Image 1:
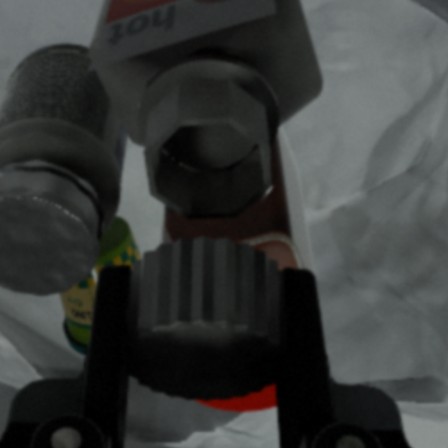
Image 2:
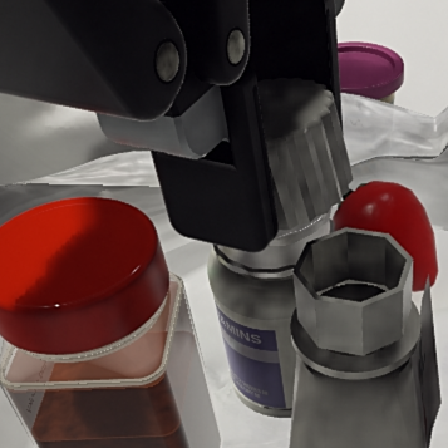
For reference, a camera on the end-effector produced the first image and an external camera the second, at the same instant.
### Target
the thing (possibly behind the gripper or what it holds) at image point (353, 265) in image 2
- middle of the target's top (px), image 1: (208, 170)
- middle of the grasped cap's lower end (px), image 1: (206, 285)
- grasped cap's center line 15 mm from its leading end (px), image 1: (205, 349)
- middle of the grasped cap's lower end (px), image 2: (278, 190)
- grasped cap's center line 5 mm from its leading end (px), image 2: (272, 170)
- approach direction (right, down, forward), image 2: [0.00, 0.72, 0.70]
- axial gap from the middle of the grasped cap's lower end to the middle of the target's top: 16.6 mm
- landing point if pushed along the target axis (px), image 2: (285, 249)
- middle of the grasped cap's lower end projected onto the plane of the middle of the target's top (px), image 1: (206, 232)

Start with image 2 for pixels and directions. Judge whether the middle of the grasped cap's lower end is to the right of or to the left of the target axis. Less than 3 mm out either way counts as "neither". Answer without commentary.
left

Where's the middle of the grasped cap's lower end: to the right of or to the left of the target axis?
left

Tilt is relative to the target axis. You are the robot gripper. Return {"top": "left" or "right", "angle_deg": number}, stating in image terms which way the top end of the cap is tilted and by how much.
{"top": "left", "angle_deg": 9.8}

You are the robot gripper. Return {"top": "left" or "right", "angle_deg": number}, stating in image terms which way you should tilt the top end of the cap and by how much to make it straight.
{"top": "right", "angle_deg": 9.8}

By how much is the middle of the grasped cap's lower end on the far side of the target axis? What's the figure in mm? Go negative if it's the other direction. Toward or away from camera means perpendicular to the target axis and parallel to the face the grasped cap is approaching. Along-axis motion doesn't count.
7.3

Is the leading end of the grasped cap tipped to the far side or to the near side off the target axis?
near side

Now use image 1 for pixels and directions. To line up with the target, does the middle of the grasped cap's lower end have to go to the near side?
yes

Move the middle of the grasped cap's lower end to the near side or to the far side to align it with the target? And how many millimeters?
near side, 17.0 mm
